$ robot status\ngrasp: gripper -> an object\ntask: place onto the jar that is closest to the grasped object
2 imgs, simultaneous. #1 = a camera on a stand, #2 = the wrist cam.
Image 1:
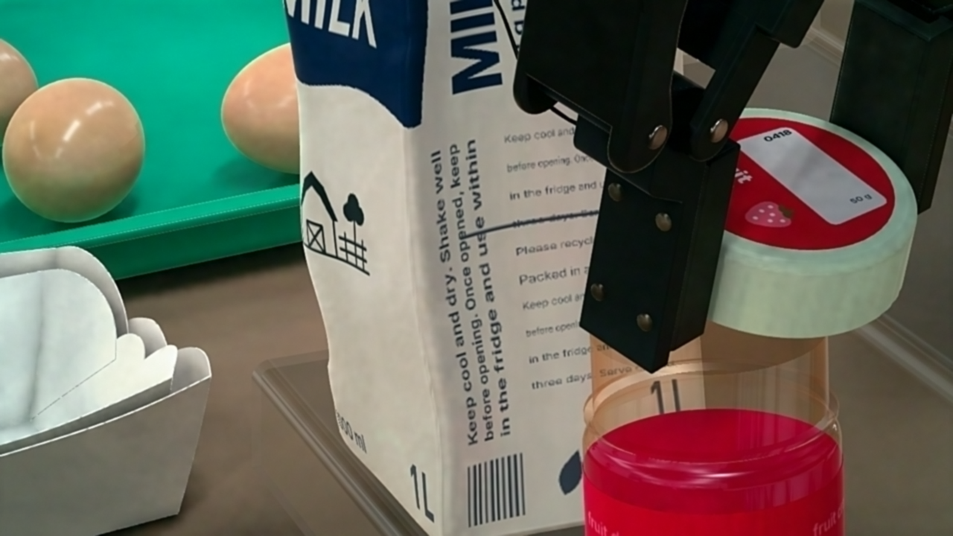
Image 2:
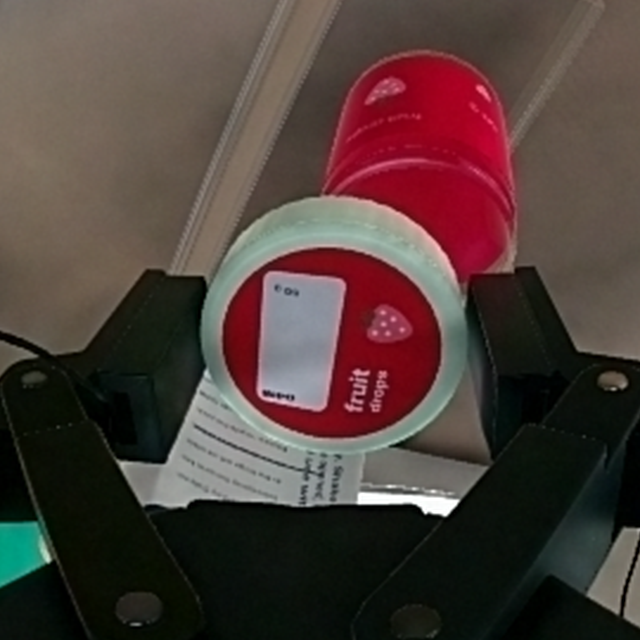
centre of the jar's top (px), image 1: (708, 328)
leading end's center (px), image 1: (766, 254)
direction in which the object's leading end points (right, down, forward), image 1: [-0.13, 0.80, 0.59]
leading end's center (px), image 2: (337, 313)
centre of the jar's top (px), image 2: (413, 289)
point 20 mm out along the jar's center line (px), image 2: (410, 351)
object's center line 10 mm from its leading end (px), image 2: (334, 333)
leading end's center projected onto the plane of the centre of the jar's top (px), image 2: (342, 281)
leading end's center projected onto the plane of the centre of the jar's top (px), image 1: (768, 304)

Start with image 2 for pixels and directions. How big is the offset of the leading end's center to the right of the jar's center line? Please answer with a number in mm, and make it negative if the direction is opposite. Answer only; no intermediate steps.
-16.6

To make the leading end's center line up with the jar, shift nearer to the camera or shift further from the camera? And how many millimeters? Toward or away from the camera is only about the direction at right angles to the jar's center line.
0.4 mm further

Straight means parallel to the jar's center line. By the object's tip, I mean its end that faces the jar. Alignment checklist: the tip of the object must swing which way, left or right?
right

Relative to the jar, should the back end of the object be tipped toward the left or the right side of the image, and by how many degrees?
Toward the left side, 2 degrees

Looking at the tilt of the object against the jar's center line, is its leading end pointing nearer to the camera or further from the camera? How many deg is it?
19 degrees further

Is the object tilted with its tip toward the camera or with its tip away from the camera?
It's tilted 19° with its tip away from the camera.

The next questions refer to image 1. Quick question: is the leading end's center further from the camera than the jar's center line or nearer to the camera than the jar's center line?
further
